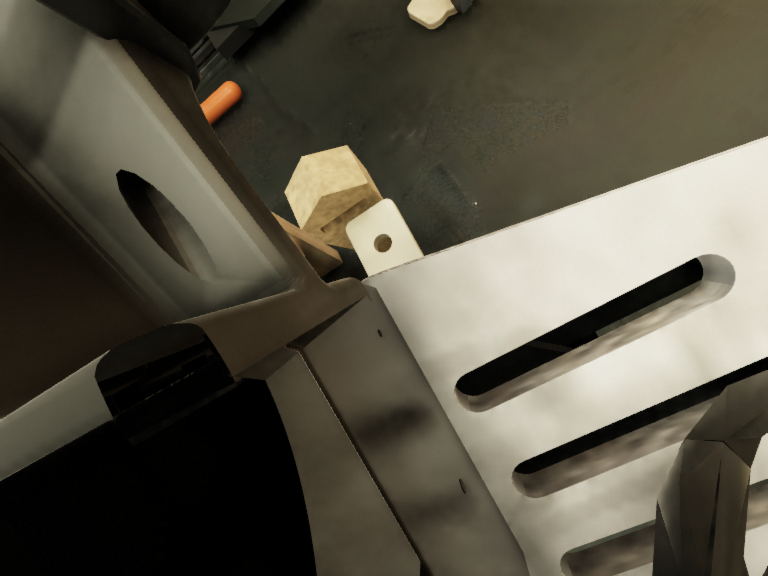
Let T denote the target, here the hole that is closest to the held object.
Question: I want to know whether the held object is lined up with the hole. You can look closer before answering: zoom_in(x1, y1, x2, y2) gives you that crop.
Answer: zoom_in(320, 130, 460, 270)
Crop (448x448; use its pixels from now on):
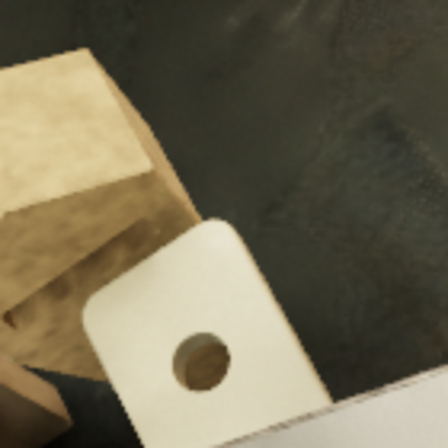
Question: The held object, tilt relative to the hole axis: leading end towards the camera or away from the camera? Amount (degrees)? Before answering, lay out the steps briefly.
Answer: If it were straight, the held object would be seen about 57° from end-on
It's seen about 62° from end-on
Its rear end leans 62 - 57 = 5° away from the camera, so its leading end points towards the camera
=> Towards, 5°
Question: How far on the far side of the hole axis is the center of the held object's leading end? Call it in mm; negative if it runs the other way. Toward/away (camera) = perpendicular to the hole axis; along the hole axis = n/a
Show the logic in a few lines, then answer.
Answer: Leading end at (151, 262), hole at (79, 275)
Gap along the axis ≈ 4.7 mm
Pushed straight in, it lands at (140, 241)
Its miss has a component of 1.6 px towards the camera
Scale that way ≈ 3.31 px/mm
Offset = 1.6 / 3.31 = 0.5 mm
=> -0.5
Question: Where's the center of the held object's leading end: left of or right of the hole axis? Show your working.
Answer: Leading end at (151, 262), hole at (79, 275)
Gap along the axis ≈ 4.7 mm
Pushed straight in, it lands at (140, 241)
Its miss has a component of 70.3 px right
Scale that way ≈ 5.78 px/mm
Offset = 70.3 / 5.78 = 12.2 mm
=> Right
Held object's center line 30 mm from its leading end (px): (229, 408)
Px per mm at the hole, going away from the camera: 3.3
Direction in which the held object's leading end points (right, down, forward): [-0.44, -0.86, 0.27]
